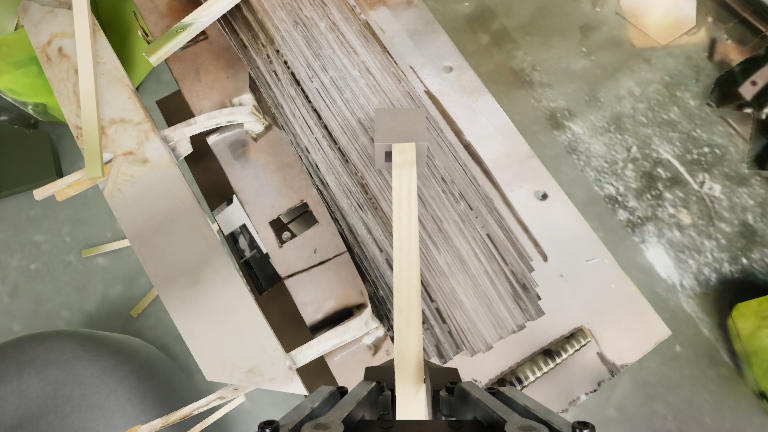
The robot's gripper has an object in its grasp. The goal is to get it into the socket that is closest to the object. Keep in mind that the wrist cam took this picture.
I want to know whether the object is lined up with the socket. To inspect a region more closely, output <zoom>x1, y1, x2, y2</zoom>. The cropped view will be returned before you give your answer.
<zoom>340, 90, 480, 230</zoom>
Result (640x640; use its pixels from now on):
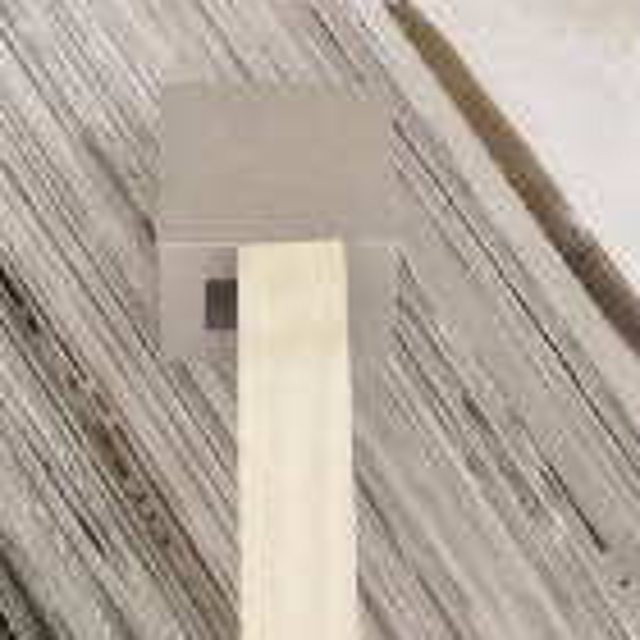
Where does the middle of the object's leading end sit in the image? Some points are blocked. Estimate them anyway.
[291, 255]
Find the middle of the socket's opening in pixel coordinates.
[268, 305]
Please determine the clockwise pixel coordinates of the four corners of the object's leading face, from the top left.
[235, 246], [343, 238], [347, 263], [241, 271]
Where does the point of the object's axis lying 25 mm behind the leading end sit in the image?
[294, 414]
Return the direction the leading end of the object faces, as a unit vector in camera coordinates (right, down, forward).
[0.00, -0.90, 0.43]
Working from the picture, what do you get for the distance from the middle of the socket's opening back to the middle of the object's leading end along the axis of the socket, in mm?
2.9
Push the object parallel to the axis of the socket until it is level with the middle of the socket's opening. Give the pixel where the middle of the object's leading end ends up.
[291, 240]
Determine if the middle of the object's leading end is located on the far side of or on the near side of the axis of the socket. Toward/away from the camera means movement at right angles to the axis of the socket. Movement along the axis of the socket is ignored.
Near side
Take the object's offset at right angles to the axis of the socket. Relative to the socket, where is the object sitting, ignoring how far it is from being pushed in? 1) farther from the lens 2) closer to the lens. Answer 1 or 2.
2
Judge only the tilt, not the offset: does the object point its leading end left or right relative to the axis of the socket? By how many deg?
0.7 degrees right
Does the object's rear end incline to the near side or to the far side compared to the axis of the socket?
Far side
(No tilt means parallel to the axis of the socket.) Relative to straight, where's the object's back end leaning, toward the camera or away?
It's leaning away from the camera.
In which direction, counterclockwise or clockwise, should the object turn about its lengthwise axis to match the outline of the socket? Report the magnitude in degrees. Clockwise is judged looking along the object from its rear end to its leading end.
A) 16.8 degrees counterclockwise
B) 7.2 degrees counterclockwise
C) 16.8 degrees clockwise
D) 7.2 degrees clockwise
D
